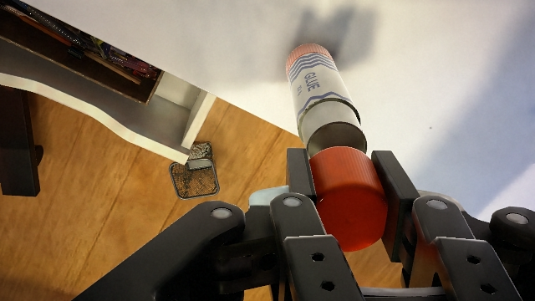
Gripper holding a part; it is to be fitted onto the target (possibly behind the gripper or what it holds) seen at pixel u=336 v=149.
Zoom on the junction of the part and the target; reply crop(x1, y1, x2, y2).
crop(250, 80, 440, 270)
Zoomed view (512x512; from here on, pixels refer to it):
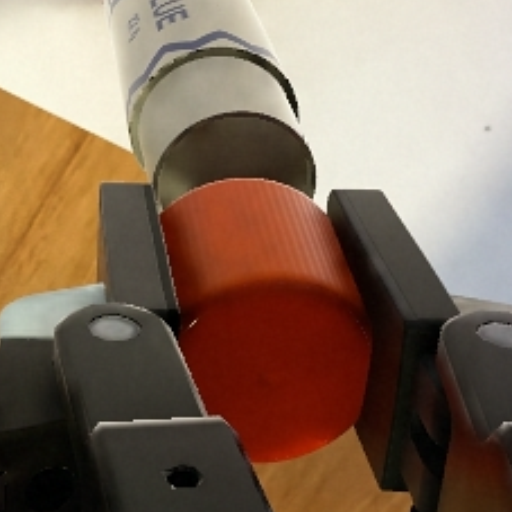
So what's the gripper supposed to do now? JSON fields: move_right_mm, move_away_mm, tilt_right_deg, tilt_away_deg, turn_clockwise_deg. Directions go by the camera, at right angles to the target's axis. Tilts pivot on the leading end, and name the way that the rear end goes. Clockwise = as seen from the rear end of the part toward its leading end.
{"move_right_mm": 2.9, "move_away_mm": -2.6, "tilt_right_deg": 1, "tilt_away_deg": 1, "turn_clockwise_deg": 0}
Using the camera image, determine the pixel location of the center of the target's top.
(234, 186)
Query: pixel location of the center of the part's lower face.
(237, 267)
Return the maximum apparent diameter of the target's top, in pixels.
168
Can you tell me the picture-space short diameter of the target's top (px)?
141
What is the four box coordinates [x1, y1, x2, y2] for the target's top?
[151, 110, 316, 256]
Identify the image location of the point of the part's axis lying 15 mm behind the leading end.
(255, 332)
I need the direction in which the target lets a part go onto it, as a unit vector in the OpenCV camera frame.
[-0.03, -0.48, 0.88]
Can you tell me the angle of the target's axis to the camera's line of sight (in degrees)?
30
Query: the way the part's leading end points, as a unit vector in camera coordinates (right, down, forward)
[-0.01, -0.47, 0.88]
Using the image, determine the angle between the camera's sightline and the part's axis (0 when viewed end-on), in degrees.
33
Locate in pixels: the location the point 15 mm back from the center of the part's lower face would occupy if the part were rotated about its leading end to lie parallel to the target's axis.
(257, 333)
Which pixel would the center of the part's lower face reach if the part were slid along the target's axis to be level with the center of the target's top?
(219, 206)
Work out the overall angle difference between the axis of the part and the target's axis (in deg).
1
